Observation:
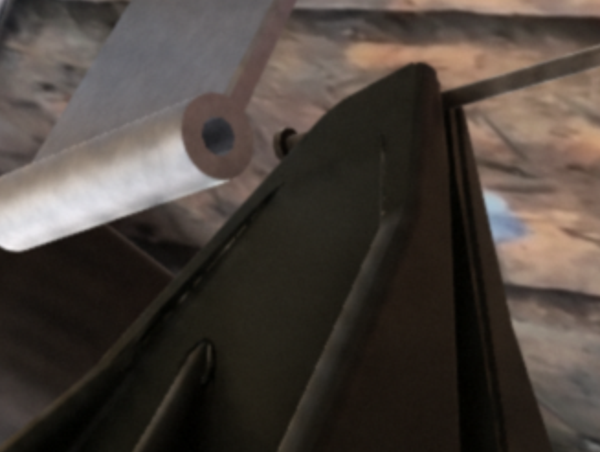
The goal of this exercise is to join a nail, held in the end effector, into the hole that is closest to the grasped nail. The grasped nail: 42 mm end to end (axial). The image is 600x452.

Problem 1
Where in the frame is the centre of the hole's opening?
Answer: [218, 136]
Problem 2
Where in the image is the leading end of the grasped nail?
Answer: [284, 147]
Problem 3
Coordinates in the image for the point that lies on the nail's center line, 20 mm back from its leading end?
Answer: [433, 104]
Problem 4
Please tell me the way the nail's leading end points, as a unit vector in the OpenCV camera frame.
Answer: [-0.80, 0.26, 0.53]
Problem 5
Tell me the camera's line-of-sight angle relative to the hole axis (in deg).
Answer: 39
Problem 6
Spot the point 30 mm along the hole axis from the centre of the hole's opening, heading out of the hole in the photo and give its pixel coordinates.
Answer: [388, 72]
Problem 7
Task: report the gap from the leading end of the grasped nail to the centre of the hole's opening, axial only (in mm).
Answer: 16
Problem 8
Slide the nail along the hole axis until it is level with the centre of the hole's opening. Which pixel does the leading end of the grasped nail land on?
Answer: [196, 177]
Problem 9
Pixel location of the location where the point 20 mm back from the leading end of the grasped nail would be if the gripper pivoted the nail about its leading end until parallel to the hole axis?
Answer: [409, 103]
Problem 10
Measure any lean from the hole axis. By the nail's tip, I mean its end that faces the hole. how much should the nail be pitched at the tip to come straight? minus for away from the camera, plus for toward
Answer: -10°
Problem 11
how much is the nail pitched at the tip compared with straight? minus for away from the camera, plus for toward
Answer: +10°
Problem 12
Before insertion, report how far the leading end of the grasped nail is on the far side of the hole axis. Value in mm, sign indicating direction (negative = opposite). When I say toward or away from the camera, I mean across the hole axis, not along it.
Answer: -5
